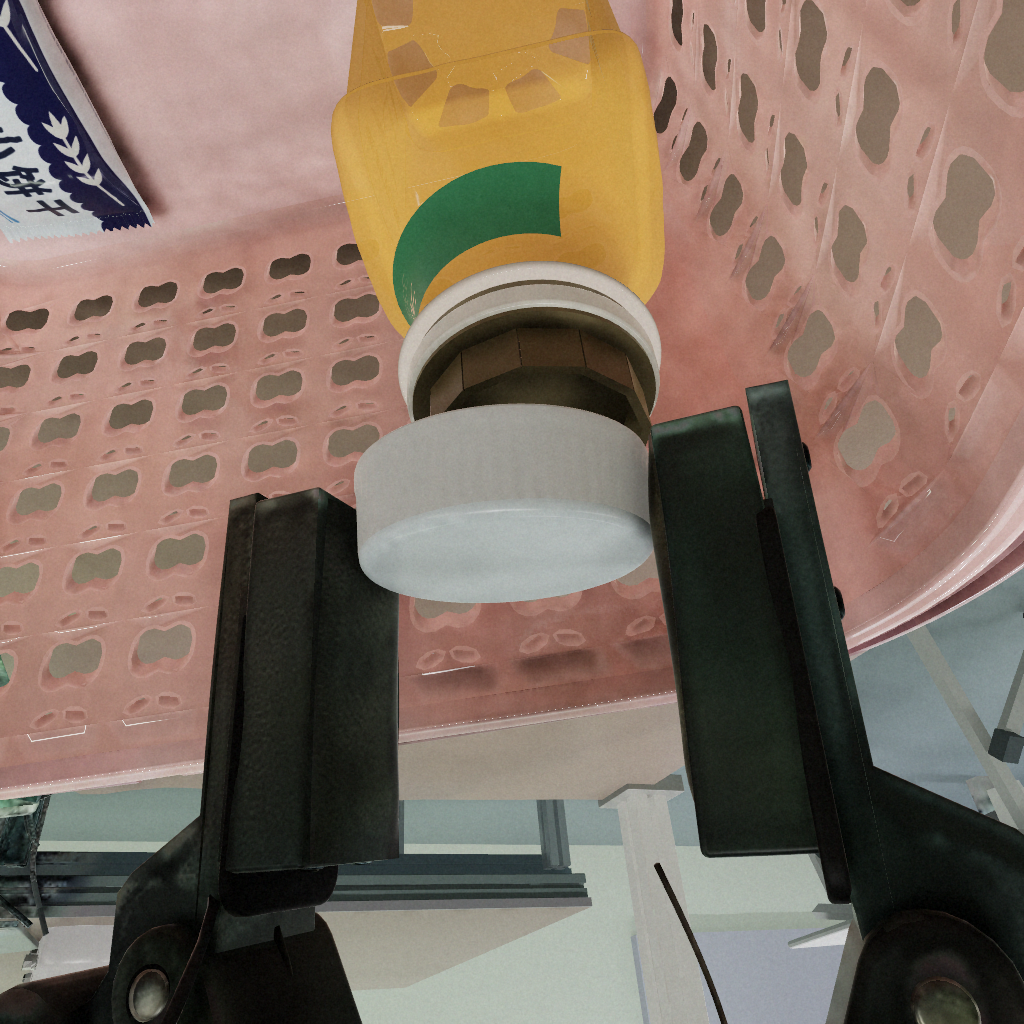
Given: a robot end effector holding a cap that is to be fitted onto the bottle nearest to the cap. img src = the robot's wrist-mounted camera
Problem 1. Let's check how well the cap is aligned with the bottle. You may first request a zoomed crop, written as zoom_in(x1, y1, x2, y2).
zoom_in(240, 120, 860, 740)
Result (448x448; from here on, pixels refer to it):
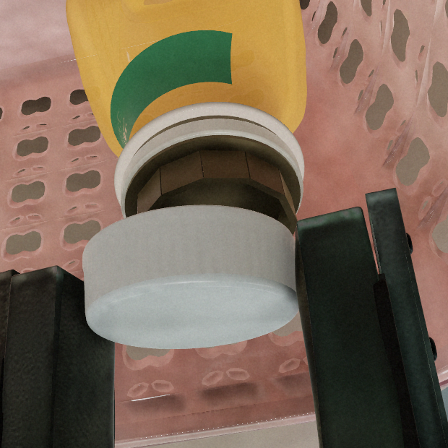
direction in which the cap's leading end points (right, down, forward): [-0.07, -0.93, 0.37]
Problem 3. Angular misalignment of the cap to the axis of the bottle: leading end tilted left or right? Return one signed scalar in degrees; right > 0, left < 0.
1.5
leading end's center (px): [189, 256]
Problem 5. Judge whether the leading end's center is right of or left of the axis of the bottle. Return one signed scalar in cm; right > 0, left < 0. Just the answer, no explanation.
-0.58
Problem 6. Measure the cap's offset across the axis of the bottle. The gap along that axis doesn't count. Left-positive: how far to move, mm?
-5.8 mm
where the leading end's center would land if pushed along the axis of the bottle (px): [185, 216]
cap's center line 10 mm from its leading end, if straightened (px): [193, 300]
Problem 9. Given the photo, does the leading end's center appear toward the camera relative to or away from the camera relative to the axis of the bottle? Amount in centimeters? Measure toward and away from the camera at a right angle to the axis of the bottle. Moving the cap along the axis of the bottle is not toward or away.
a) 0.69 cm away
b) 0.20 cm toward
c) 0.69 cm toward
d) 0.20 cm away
c
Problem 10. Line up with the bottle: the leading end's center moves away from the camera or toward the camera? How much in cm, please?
away, 0.69 cm
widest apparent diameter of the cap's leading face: 212 px
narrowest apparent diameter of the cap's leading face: 89 px
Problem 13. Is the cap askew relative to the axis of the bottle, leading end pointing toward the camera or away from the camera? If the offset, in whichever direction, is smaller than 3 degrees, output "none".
toward
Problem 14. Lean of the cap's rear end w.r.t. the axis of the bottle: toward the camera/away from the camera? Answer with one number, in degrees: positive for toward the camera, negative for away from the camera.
-14.4
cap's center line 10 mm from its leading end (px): [193, 307]
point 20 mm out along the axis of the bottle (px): [227, 317]
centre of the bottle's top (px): [216, 236]
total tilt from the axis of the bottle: 14.5 degrees
